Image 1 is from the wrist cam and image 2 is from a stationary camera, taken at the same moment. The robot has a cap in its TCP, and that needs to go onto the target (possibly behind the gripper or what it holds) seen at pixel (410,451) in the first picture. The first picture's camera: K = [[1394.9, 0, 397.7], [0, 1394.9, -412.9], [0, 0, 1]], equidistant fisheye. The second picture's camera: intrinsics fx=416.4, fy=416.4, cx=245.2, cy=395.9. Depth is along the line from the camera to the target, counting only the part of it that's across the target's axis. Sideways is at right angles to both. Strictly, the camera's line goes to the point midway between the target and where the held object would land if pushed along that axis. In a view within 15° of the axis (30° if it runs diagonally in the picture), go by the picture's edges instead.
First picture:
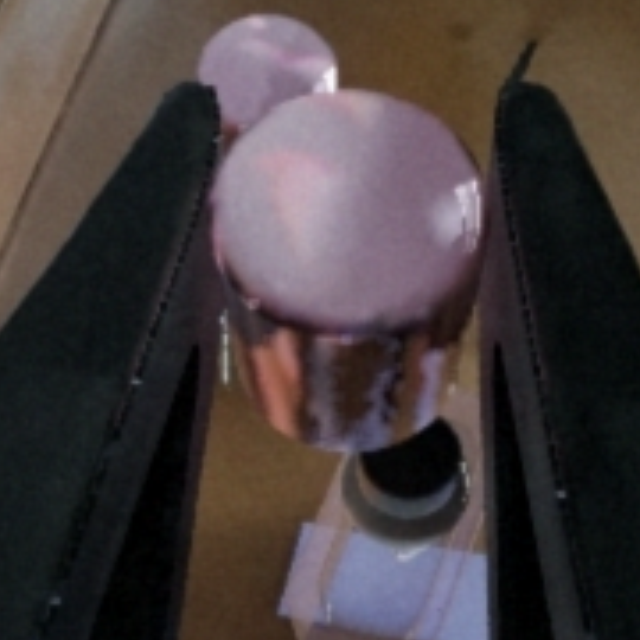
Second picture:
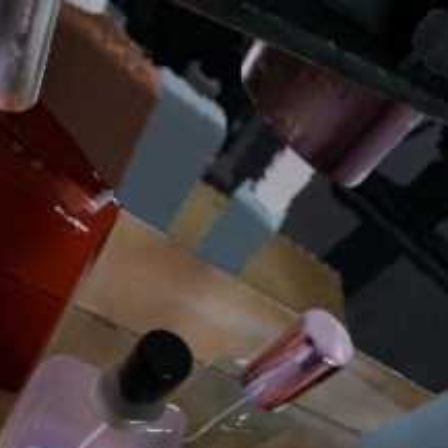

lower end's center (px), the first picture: [349, 349]
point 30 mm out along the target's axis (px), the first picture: [422, 368]
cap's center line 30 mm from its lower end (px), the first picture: [348, 203]
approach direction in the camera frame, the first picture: [-0.03, 0.78, 0.63]
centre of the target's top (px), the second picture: [168, 352]
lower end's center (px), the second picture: [304, 125]
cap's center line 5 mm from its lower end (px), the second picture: [334, 85]
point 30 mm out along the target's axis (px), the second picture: [268, 239]
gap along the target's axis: 41.7 mm
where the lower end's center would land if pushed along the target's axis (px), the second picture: [154, 320]
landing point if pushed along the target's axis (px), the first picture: [349, 469]

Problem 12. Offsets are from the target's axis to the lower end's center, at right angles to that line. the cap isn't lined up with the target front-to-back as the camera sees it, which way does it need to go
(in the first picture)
back, away from the camera

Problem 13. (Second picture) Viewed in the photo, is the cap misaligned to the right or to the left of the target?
Left

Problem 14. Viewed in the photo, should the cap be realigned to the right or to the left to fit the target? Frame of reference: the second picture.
Right
